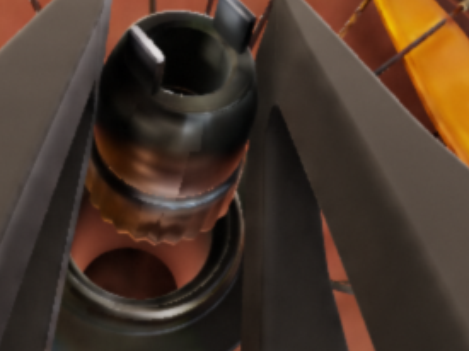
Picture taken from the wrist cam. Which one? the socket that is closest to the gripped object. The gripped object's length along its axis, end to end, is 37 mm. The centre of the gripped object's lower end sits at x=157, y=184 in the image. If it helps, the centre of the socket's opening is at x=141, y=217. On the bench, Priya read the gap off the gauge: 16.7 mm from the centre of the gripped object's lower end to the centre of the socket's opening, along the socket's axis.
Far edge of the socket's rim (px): x=157, y=137
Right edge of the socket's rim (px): x=232, y=233
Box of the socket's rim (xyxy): [48, 135, 232, 307]
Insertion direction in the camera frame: [-0.09, 0.58, 0.81]
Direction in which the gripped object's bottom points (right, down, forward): [-0.13, 0.69, 0.72]
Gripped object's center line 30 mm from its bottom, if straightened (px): x=178, y=88
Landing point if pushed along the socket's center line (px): x=150, y=219
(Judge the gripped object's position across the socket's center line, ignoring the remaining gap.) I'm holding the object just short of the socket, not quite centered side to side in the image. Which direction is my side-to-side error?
Rightward.
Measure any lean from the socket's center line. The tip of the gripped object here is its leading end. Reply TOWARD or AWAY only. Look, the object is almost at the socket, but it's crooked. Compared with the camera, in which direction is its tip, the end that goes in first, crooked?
TOWARD
